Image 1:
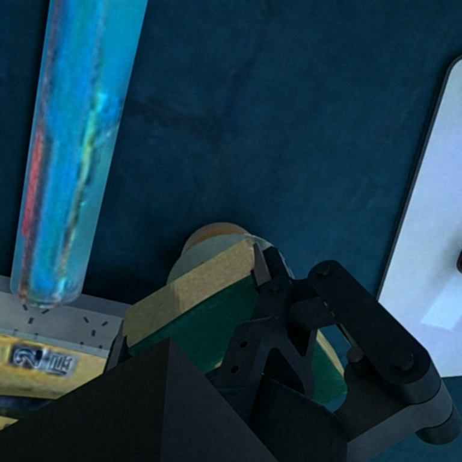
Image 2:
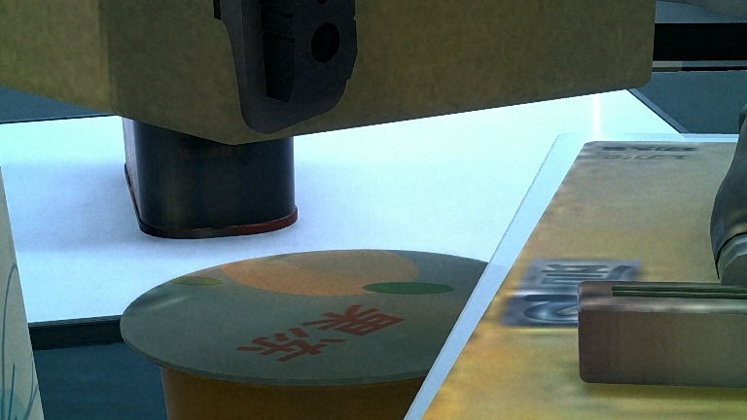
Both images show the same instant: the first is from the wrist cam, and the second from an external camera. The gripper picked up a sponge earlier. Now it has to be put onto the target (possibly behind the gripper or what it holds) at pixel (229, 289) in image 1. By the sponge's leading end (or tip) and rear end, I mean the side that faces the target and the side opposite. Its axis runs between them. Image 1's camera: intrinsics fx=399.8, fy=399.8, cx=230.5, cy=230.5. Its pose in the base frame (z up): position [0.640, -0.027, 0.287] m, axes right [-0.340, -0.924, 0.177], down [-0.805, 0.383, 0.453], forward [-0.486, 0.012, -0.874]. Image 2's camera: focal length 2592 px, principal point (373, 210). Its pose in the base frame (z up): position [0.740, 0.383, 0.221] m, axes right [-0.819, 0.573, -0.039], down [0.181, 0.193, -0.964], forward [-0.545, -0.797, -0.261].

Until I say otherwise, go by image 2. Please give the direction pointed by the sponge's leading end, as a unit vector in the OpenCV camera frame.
[-0.06, 0.97, 0.21]
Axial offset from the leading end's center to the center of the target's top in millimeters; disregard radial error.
44 mm
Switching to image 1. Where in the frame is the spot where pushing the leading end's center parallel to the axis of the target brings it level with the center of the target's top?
(228, 286)
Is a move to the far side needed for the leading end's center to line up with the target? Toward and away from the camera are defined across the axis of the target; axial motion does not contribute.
Yes
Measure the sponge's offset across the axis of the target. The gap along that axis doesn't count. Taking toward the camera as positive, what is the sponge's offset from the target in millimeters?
2 mm
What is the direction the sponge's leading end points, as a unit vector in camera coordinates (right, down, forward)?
[-0.20, -0.54, 0.82]
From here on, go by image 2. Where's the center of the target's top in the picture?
(336, 309)
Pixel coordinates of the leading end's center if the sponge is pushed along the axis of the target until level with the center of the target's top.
(326, 311)
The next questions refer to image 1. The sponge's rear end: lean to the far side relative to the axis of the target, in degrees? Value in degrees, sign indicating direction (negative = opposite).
6.2
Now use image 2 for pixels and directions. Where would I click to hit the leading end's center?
(315, 84)
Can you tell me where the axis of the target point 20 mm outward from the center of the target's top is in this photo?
(332, 207)
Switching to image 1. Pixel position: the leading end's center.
(241, 332)
